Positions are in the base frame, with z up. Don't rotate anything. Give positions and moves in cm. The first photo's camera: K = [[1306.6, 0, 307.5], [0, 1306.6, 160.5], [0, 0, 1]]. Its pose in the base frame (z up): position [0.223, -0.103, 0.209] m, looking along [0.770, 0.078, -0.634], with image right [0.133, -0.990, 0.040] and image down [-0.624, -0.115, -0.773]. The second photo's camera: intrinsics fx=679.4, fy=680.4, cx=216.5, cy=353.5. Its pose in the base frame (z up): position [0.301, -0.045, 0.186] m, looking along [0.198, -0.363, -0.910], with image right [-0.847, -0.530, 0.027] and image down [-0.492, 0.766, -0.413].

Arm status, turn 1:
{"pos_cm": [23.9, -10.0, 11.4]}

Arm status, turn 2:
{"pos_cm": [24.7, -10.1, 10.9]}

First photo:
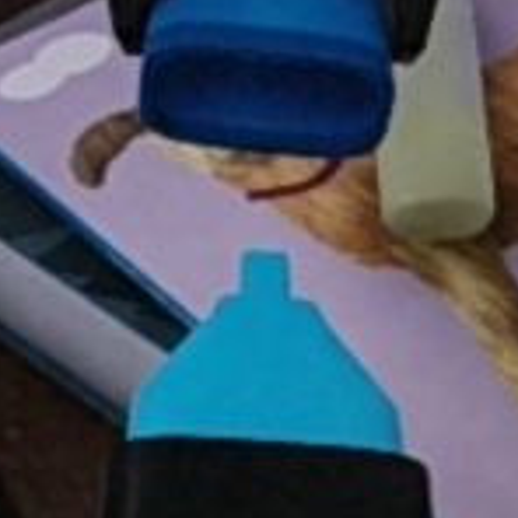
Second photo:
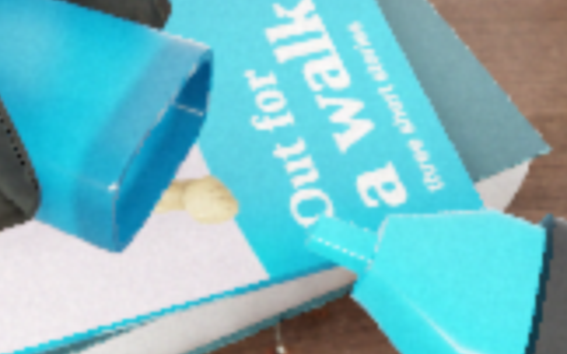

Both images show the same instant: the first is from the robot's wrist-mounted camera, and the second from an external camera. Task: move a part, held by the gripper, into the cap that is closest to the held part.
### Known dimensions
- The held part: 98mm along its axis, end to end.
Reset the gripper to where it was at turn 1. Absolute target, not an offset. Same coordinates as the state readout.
[23.9, -10.0, 11.4]
